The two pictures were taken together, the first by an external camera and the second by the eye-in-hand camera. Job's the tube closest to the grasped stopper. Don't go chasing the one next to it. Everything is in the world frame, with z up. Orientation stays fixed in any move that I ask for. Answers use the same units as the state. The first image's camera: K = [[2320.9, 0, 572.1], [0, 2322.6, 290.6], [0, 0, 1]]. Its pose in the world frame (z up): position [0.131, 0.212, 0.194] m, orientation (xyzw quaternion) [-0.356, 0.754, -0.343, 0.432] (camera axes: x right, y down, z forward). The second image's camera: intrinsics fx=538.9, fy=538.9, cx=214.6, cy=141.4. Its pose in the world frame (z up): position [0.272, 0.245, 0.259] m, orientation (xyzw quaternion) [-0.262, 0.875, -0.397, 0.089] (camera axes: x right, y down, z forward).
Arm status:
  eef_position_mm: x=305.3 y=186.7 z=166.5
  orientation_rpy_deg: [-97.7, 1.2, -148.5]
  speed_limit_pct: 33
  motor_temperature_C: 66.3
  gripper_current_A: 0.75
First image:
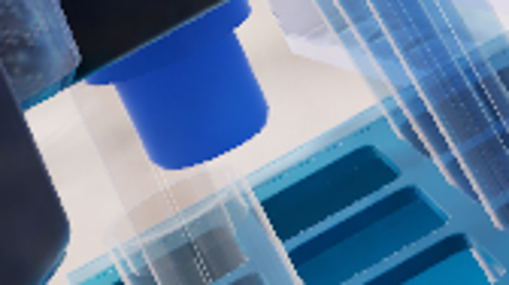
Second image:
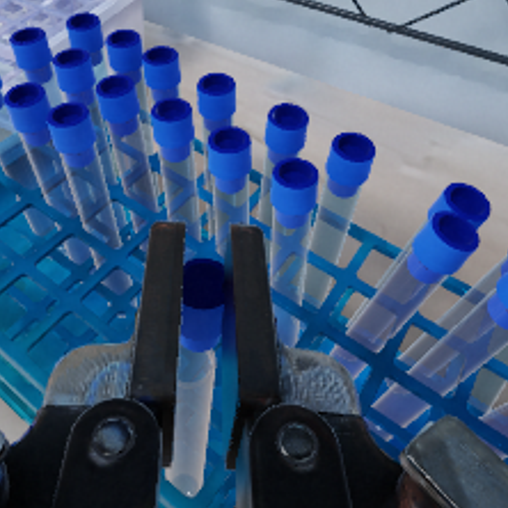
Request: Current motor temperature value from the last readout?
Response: 66.3 C
